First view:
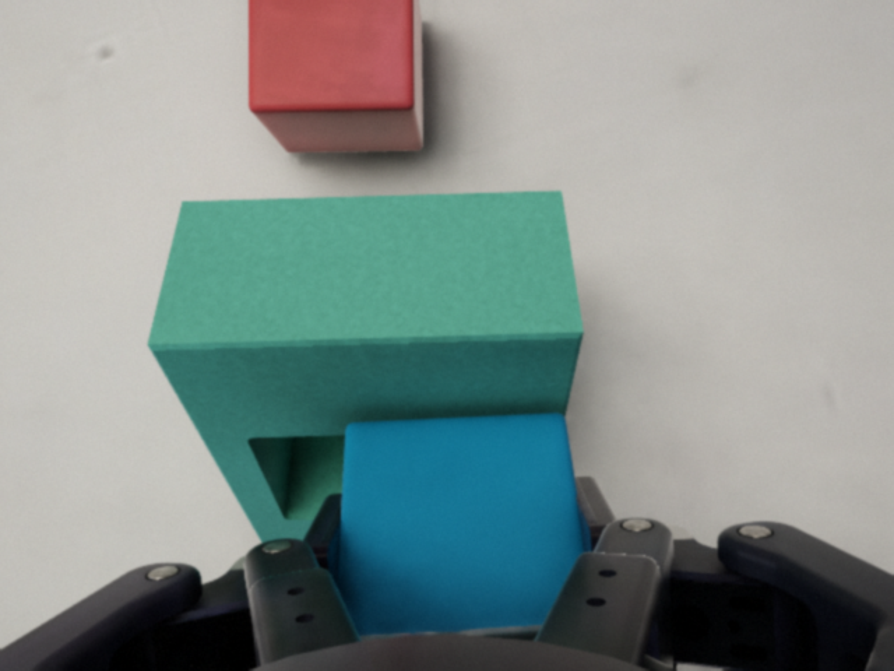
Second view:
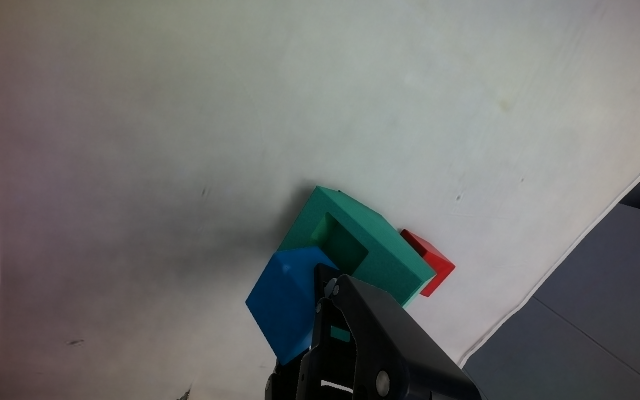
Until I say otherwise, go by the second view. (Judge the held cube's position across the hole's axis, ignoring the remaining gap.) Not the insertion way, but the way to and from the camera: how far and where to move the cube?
13 mm closer to the camera

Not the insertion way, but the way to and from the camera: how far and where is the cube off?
13 mm too far from the camera

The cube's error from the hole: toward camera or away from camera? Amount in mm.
Away from camera, 13 mm.

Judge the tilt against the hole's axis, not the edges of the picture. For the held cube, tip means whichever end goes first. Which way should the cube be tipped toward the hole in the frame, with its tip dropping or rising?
dropping

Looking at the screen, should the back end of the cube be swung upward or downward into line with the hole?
upward

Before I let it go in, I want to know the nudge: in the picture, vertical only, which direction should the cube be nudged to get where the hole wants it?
Up
